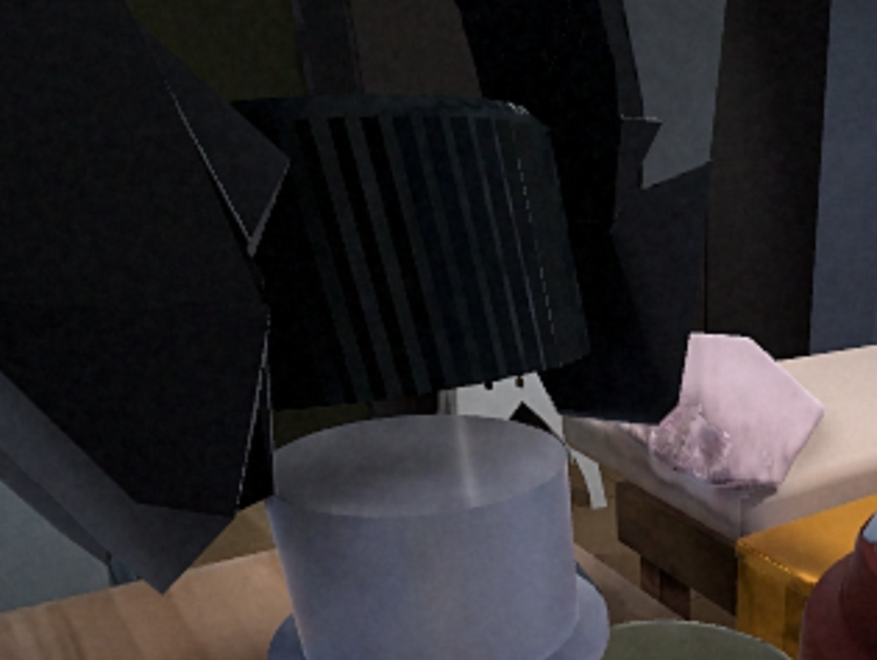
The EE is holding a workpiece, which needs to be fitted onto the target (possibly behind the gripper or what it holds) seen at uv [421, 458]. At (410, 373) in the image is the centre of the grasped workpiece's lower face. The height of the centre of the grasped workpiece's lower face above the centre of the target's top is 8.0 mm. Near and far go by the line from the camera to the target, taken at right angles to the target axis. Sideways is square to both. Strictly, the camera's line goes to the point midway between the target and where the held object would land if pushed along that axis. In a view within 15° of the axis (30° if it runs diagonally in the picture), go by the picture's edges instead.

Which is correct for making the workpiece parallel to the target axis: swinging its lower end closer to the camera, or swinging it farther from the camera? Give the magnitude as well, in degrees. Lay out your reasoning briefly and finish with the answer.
If it were straight, the workpiece would be seen about 75° from end-on
It's seen about 84° from end-on
Its top leans 84 - 75 = 9° farther from the camera, so its lower end points closer to the camera
Final answer: Farther, 9°
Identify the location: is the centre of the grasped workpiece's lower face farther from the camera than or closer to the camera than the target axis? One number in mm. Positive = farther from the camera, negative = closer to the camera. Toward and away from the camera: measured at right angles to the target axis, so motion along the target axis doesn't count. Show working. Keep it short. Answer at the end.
Lower end at (410, 373), target at (421, 458)
Gap along the axis ≈ 8.0 mm
Pushed straight on, it lands at (424, 459)
Its miss has a component of 0.6 px closer to the camera
Scale that way ≈ 3.8 px/mm
Offset = 0.6 / 3.8 = 0.2 mm
Final answer: -0.2
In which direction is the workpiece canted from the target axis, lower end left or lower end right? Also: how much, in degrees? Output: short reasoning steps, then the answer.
Lower end at (410, 373)
10 mm back along its center line: (378, 252)
If it were straight, that would be at (391, 253)
The difference has a component of 13.5 px left
At about 13.26 px/mm, that's 13.5 / 13.26 = 1.0 mm
Its top leans asin(1.0 / 10) = 6° that way, so its lower end points right
Final answer: Right, 6°
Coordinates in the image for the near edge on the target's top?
(430, 514)
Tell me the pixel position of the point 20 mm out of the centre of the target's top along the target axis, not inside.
(383, 226)
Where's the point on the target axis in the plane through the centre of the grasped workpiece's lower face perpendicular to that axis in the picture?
(407, 373)
